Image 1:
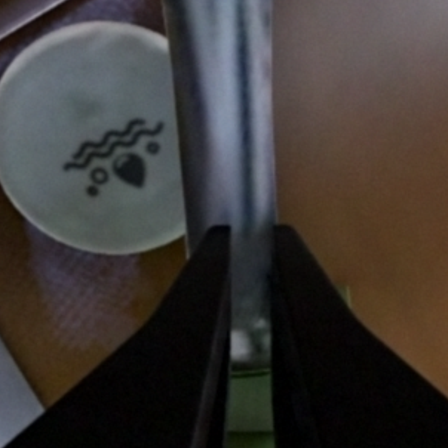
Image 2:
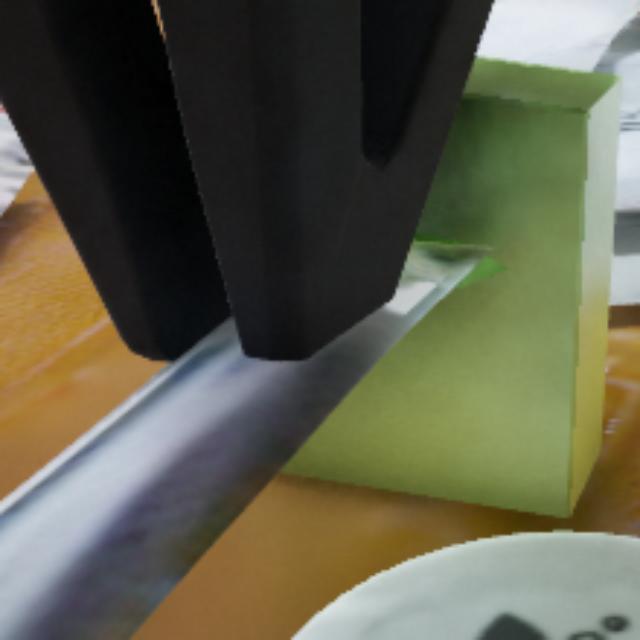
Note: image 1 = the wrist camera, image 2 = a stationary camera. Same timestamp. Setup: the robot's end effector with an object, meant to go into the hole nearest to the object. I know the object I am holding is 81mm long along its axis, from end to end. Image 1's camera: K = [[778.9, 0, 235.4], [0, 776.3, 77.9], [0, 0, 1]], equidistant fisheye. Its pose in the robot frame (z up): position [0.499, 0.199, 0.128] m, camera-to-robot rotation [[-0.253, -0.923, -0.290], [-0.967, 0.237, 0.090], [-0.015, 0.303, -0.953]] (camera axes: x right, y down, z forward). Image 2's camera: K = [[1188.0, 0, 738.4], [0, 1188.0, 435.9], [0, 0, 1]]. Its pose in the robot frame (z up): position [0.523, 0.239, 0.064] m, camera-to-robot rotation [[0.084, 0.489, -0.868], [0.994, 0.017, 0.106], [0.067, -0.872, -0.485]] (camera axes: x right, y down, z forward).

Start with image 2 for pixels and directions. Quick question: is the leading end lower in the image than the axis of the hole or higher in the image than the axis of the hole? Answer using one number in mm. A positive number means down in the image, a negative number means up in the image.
-2.1
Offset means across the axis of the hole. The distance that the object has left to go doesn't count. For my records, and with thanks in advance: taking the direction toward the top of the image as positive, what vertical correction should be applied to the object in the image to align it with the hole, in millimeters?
-2.1 mm
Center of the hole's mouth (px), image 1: (239, 368)
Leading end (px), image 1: (242, 375)
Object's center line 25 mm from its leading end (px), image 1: (233, 247)
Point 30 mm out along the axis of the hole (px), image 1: (230, 213)
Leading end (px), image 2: (404, 239)
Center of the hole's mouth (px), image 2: (412, 260)
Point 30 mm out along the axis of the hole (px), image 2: (256, 409)
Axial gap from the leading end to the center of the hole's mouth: 0.2 mm
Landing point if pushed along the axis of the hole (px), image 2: (405, 238)
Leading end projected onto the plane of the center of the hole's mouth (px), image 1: (242, 376)
